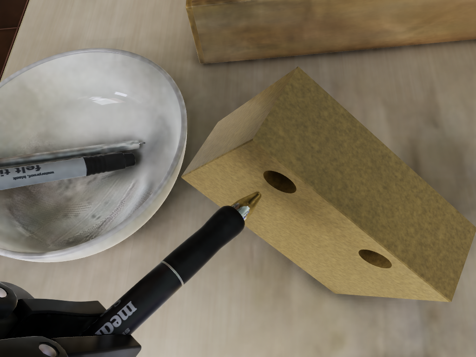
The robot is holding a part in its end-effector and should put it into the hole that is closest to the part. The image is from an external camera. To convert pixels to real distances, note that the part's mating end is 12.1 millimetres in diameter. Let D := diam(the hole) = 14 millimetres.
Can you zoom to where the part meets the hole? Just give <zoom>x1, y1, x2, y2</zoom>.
<zoom>160, 170, 340, 350</zoom>
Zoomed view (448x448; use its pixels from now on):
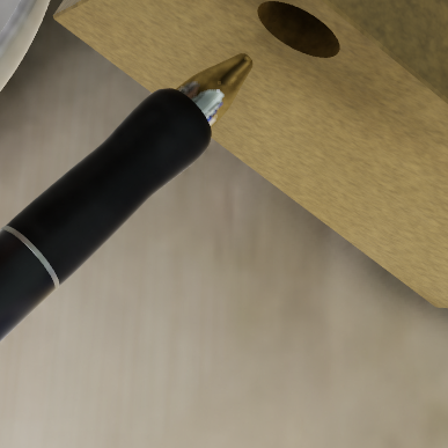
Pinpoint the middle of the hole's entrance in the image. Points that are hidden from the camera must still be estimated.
[298, 29]
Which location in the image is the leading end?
[247, 59]
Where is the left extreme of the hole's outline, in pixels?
[258, 7]
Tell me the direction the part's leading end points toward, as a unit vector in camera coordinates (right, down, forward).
[0.67, -0.58, 0.45]
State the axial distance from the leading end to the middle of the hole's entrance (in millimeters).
5.3 mm
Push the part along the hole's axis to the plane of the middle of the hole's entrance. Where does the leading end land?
[262, 33]
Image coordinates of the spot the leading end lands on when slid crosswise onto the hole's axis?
[282, 57]
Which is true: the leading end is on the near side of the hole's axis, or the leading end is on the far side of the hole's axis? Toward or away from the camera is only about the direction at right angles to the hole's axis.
far side
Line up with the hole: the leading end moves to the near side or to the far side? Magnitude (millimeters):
near side, 7.8 mm
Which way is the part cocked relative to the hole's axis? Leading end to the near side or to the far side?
far side
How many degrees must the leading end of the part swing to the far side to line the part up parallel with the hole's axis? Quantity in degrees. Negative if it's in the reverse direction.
-6
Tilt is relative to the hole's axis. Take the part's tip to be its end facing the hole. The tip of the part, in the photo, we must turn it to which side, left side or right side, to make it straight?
left
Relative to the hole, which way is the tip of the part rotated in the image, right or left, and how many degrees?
Right, 15 degrees
